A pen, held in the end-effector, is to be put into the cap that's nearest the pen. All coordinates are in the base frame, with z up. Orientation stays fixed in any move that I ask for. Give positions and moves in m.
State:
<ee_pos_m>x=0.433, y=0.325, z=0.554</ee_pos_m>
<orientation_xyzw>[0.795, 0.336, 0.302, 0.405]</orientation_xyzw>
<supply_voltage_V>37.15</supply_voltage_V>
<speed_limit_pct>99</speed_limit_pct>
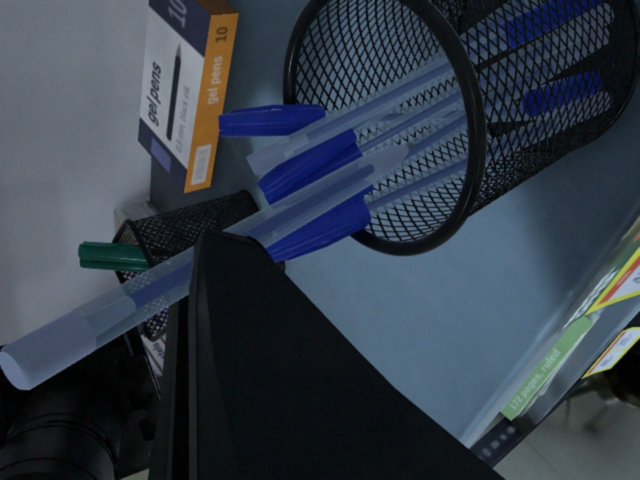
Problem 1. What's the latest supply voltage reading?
37.15 V
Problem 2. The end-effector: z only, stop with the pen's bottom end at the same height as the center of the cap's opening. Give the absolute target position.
x=0.433, y=0.325, z=0.495
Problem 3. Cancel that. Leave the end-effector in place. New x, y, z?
x=0.433, y=0.325, z=0.554
